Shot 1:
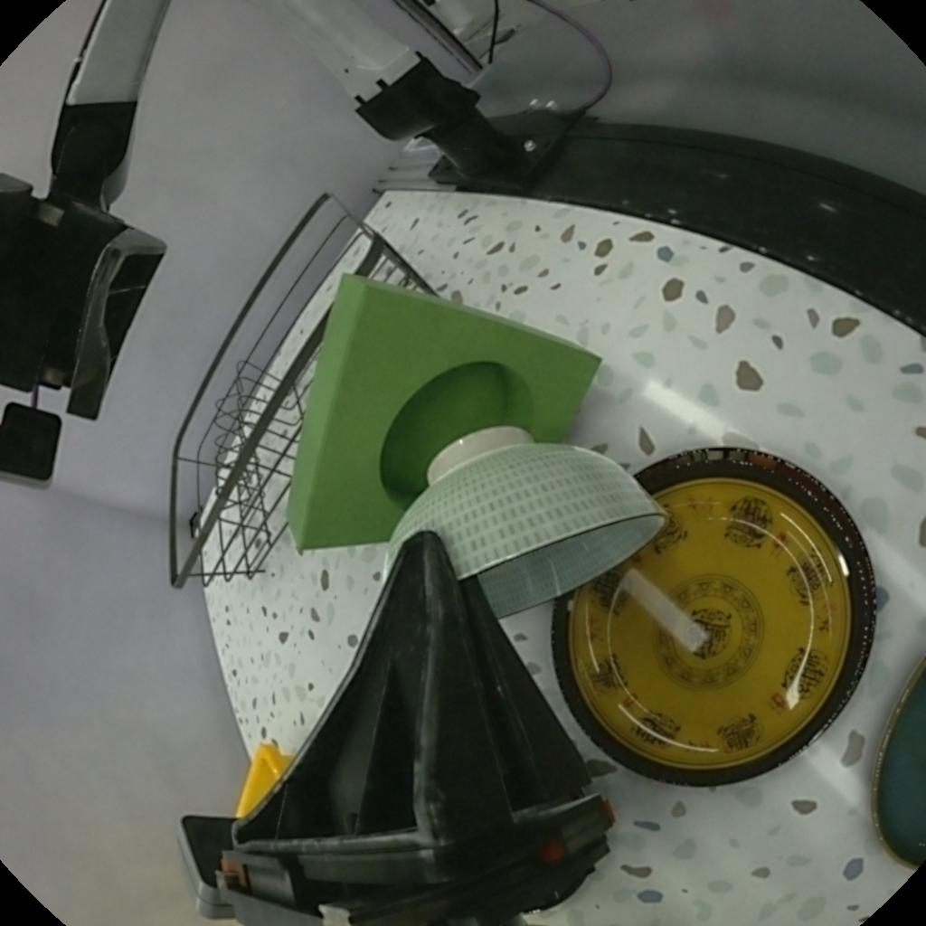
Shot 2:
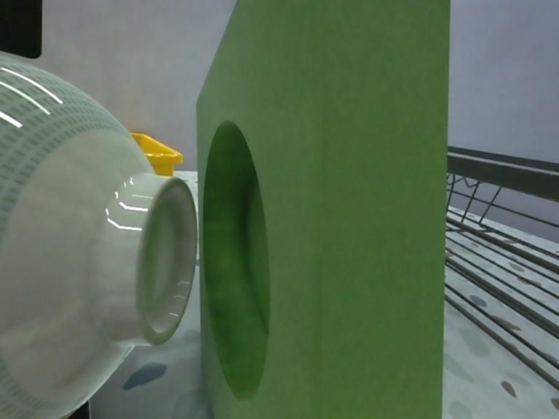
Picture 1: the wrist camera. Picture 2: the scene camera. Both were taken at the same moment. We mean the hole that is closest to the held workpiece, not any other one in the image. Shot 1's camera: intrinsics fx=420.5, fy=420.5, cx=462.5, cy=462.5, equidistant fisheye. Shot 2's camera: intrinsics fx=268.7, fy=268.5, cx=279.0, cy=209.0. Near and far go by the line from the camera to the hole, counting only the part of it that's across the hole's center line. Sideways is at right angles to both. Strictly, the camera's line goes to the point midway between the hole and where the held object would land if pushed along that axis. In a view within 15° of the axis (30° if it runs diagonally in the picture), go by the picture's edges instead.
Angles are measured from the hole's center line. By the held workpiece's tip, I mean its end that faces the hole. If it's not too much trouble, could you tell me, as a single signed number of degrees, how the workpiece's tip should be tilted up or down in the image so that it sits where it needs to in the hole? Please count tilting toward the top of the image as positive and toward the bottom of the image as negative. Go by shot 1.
-21°
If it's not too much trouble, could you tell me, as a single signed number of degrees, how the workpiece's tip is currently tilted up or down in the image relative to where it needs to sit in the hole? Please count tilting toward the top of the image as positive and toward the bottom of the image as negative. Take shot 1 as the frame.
+21°
